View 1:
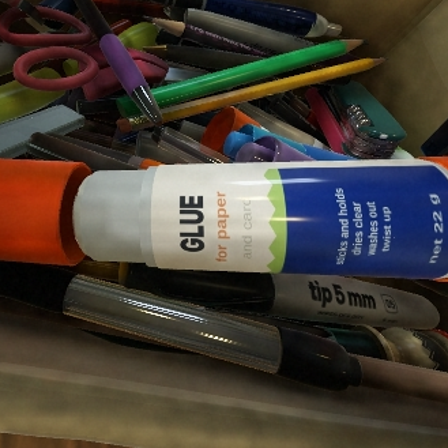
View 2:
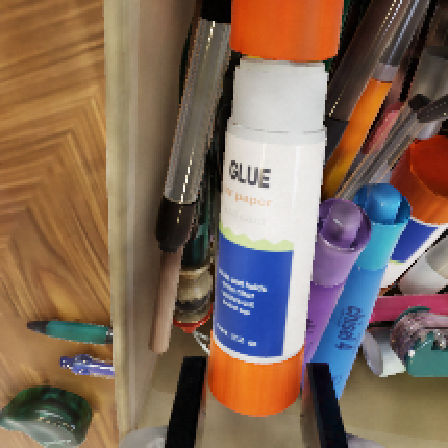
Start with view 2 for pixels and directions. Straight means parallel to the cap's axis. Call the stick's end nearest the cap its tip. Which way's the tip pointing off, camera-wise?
Away from the camera.
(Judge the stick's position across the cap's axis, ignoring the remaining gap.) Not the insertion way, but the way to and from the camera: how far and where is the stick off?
1.5 mm too far from the camera
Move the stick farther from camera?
No
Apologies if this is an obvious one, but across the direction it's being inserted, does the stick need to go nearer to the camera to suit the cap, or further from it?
nearer
